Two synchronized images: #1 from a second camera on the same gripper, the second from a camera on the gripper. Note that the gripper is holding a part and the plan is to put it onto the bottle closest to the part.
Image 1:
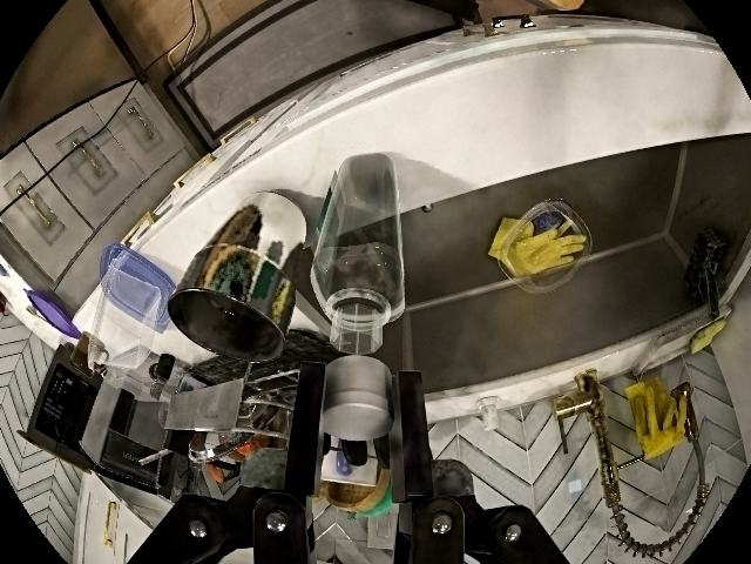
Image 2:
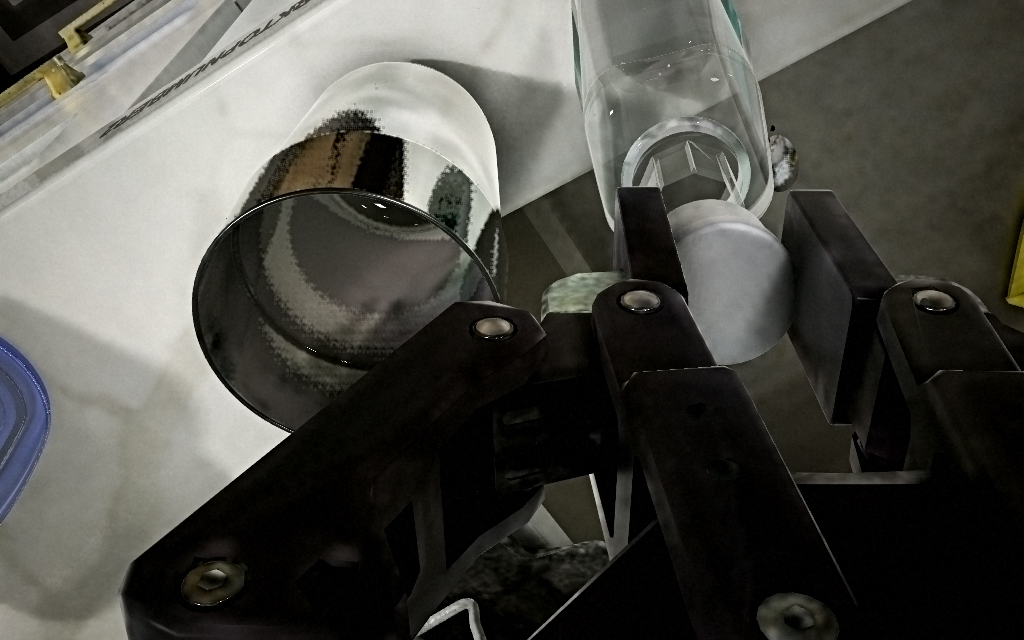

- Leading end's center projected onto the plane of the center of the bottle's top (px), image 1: [358, 350]
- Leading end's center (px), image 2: [706, 264]
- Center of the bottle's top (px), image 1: [355, 343]
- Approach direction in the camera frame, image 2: [0.03, -0.56, 0.83]
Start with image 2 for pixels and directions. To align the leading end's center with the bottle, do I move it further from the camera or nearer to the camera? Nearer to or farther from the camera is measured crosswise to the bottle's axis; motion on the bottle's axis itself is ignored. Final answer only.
Nearer
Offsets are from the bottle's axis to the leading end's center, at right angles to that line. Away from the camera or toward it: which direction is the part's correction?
Toward the camera.
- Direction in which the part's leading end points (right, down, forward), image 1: [-0.03, -0.55, 0.84]
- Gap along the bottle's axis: 11 mm
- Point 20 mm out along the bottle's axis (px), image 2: [707, 269]
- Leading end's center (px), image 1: [357, 377]
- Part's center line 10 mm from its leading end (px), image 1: [356, 401]
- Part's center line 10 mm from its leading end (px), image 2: [716, 281]
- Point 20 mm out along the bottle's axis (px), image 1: [351, 398]
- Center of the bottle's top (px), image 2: [693, 212]
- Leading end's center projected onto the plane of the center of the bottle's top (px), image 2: [699, 234]
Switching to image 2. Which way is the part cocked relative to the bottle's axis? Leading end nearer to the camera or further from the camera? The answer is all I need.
Further
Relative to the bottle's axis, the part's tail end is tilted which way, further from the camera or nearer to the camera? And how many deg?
Nearer, 14°
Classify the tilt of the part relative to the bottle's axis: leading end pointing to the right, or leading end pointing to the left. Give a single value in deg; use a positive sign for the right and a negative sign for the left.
-6
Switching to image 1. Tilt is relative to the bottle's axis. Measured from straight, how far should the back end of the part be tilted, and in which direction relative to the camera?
15°, away from the camera
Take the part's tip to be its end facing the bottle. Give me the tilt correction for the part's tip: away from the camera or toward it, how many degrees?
Toward the camera, 15°
